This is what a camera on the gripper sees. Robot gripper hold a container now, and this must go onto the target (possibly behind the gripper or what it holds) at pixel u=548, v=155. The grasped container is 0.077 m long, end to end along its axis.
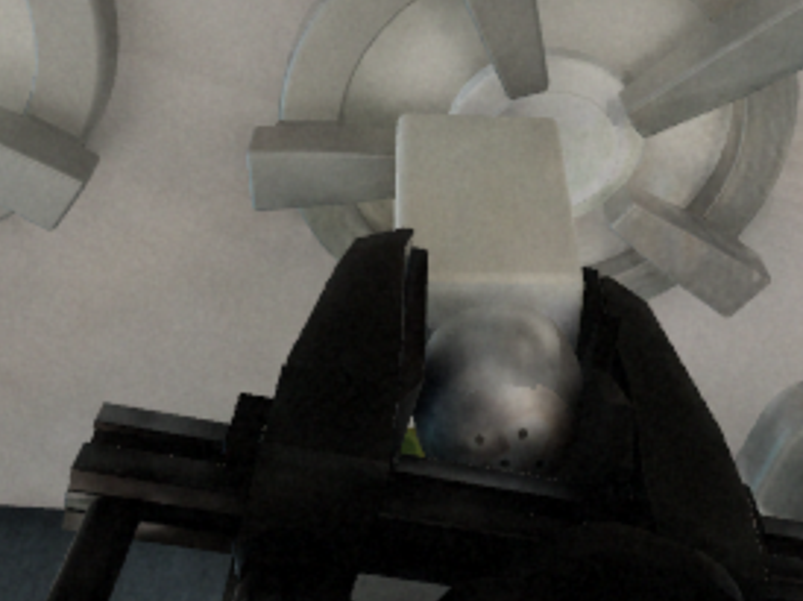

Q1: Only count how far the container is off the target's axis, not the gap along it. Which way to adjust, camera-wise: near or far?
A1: Far.
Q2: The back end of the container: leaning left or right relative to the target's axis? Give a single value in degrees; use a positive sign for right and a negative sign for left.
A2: 0
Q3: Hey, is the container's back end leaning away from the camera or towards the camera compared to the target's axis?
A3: Towards
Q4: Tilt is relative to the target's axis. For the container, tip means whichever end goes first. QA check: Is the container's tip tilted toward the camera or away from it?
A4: The tip is tilted 9° away from the camera.
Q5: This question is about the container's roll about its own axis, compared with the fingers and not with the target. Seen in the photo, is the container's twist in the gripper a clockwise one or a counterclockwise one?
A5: It's a counterclockwise twist.
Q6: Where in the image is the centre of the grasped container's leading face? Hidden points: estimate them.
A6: [474, 186]
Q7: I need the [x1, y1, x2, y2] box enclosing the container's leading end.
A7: [393, 111, 559, 255]
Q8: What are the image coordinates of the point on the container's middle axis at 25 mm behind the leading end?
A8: [479, 248]
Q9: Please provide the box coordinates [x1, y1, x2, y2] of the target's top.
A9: [475, 93, 620, 212]
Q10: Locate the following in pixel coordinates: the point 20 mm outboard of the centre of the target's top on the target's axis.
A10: [560, 207]
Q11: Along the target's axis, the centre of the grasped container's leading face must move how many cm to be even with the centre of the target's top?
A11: 1.9 cm
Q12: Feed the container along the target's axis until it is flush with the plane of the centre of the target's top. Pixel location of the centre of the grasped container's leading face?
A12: [470, 138]
